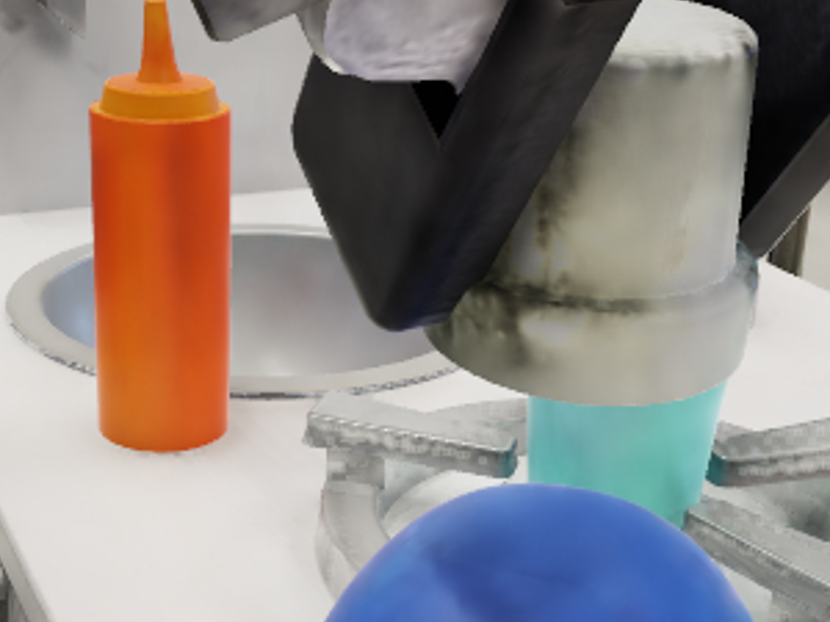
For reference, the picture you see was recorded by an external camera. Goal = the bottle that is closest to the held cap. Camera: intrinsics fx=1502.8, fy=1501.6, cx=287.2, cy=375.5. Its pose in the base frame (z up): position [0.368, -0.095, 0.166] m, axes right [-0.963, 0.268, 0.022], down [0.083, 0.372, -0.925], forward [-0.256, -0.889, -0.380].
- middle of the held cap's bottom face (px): [579, 330]
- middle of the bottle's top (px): [542, 520]
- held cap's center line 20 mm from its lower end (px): [612, 86]
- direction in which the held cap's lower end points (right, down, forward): [-0.03, 0.88, 0.47]
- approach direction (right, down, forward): [-0.02, 0.92, 0.38]
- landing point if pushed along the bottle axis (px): [559, 526]
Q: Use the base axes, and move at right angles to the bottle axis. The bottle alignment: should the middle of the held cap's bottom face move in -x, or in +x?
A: +x
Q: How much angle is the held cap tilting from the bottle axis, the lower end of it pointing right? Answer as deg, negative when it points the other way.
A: -2
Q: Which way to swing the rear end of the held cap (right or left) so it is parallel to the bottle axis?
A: left
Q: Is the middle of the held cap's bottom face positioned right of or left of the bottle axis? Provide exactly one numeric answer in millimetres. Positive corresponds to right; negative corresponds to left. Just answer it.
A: 1.4
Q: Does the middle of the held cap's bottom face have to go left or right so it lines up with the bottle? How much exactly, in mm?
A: left, 1.4 mm
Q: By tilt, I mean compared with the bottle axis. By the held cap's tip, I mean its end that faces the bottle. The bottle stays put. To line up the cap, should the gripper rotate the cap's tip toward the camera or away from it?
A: Rotate the tip 6° toward the camera.
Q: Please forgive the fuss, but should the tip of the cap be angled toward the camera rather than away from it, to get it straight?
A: Yes
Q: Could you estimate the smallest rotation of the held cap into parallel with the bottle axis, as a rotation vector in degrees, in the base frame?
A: [6, -1, 0]
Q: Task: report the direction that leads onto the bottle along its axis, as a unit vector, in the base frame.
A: [0.00, 0.00, -1.00]
